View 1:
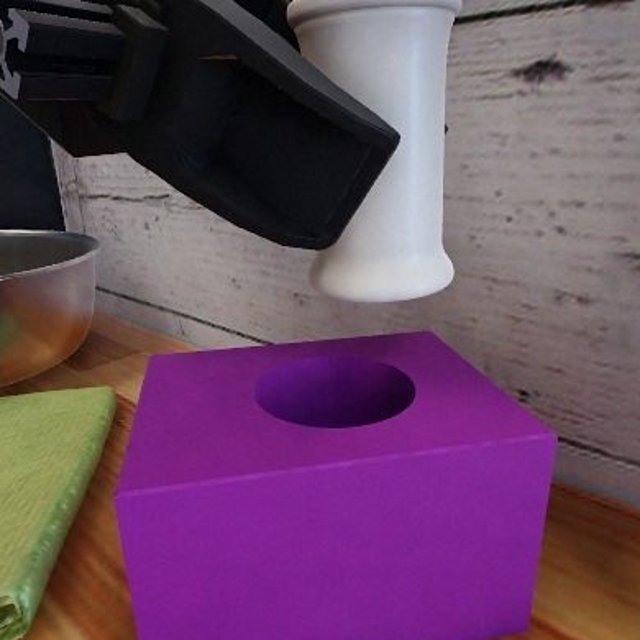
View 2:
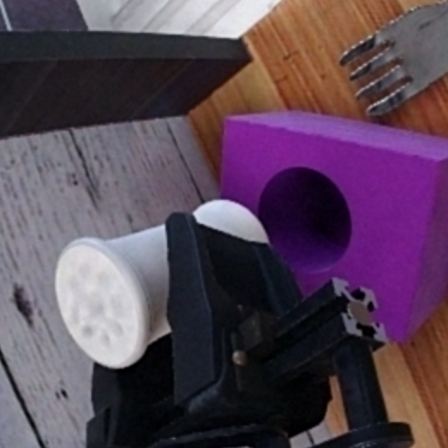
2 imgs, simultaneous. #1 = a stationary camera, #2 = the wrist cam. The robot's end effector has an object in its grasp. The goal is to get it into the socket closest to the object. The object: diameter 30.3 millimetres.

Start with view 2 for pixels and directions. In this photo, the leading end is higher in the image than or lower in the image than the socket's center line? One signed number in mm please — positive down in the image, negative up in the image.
+0.1
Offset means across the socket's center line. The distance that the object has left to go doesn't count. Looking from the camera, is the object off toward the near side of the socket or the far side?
Far side
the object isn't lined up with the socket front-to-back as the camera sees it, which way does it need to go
forward, toward the camera
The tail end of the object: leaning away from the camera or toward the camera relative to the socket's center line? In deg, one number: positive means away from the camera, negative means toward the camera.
-4
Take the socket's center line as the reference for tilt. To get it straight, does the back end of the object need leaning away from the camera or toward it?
Away from the camera
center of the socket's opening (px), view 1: [334, 386]
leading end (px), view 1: [379, 280]
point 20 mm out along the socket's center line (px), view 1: [333, 292]
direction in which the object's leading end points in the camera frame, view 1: [0.06, 0.93, 0.37]
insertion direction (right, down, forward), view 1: [0.01, 0.94, 0.33]
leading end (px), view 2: [229, 251]
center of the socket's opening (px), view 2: [302, 221]
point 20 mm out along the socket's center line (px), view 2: [263, 236]
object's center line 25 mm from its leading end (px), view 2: [171, 274]
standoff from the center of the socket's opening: 19.6 mm
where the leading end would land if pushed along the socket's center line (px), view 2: [268, 235]
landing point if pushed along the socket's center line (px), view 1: [377, 366]
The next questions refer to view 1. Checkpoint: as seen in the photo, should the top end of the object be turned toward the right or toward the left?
right
